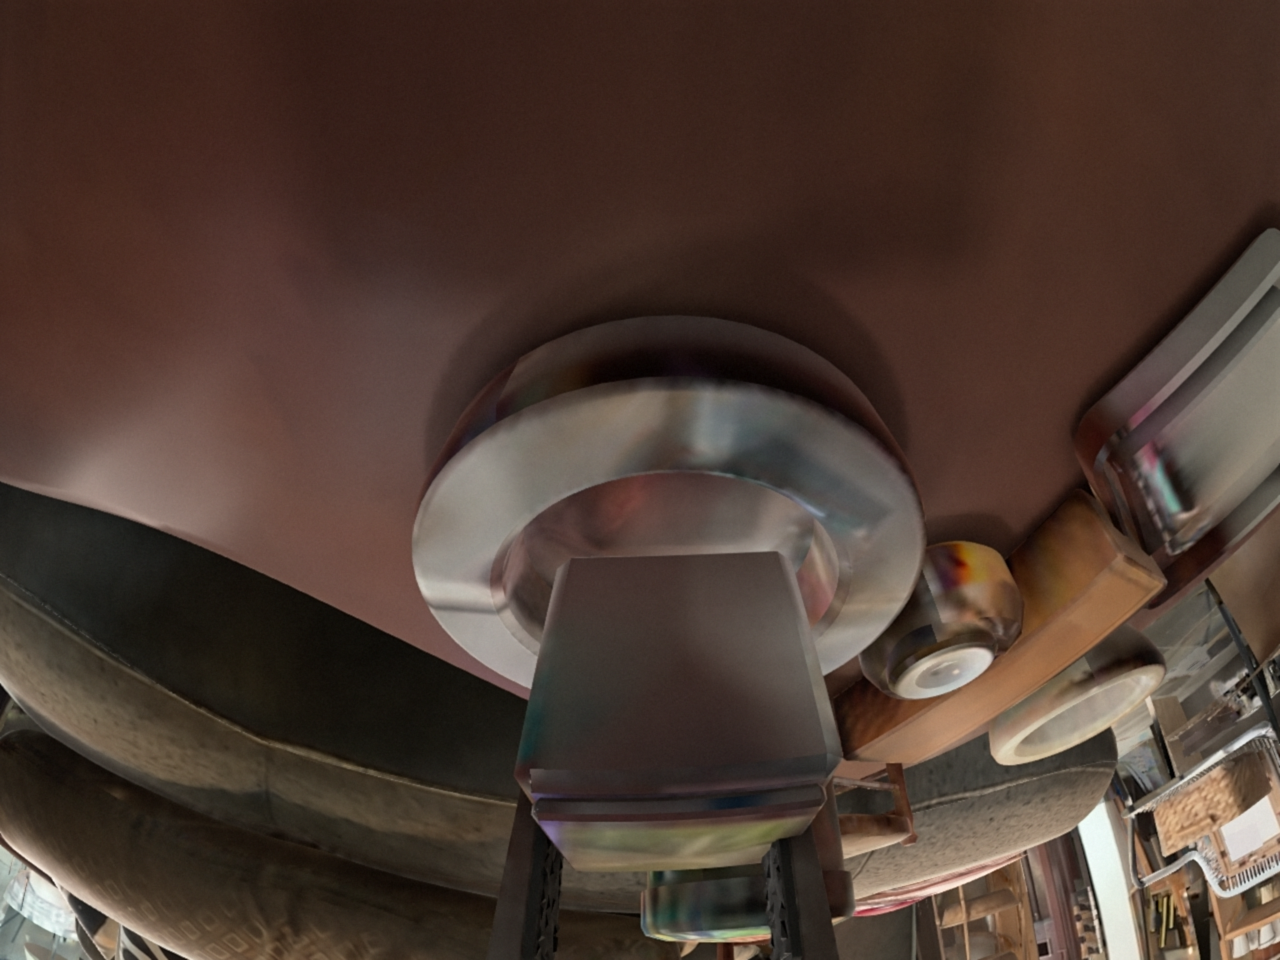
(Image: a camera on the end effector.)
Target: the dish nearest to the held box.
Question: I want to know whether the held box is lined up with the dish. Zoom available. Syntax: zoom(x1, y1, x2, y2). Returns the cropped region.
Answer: zoom(340, 230, 1010, 900)
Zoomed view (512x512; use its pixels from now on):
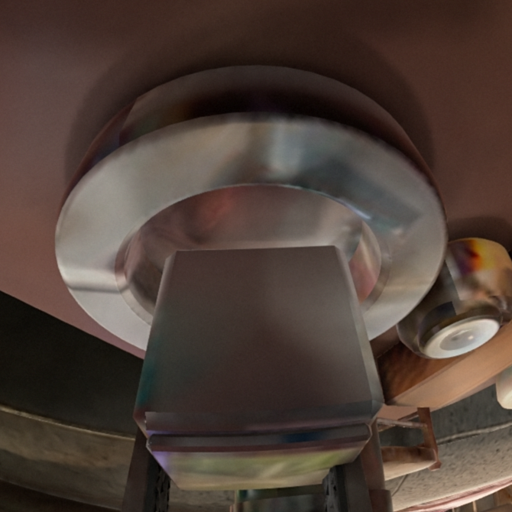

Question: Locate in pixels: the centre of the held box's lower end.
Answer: x=253, y=302

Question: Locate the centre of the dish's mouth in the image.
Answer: x=253, y=289

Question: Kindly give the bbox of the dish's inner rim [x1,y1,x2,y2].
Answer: [116, 185, 387, 351]

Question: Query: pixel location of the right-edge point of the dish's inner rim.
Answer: x=386, y=281

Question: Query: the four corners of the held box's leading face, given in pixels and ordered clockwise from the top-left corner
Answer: x=172, y=247, x=332, y=239, x=313, y=340, x=194, y=346

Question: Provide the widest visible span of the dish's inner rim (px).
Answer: 273 px

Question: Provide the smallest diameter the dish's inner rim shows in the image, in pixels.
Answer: 165 px

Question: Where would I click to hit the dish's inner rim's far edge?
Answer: x=255, y=351

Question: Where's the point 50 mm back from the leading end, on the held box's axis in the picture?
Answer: x=260, y=435

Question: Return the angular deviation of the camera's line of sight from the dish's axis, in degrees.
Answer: 55 degrees

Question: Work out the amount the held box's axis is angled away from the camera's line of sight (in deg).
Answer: 55 degrees

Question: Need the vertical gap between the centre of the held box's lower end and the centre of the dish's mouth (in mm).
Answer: 11.6 mm

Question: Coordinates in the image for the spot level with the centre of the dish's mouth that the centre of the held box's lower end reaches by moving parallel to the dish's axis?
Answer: x=252, y=277

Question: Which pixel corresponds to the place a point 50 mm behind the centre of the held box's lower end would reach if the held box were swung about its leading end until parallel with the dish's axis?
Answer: x=256, y=437

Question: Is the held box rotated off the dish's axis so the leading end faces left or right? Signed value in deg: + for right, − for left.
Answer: -1

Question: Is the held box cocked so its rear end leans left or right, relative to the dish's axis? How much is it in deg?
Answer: Right, 1 degree

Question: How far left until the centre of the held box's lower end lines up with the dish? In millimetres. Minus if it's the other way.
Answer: -0.2

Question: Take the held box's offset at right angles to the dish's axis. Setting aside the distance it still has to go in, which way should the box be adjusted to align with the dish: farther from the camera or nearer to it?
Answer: Farther

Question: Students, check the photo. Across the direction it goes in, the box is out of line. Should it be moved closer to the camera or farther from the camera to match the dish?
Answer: Farther

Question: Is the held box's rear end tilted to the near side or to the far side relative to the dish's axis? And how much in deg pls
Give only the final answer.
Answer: Near side, 2 degrees

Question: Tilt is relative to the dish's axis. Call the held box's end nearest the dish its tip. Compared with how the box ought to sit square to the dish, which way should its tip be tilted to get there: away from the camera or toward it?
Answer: Toward it

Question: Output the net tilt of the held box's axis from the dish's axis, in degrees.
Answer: 2 degrees
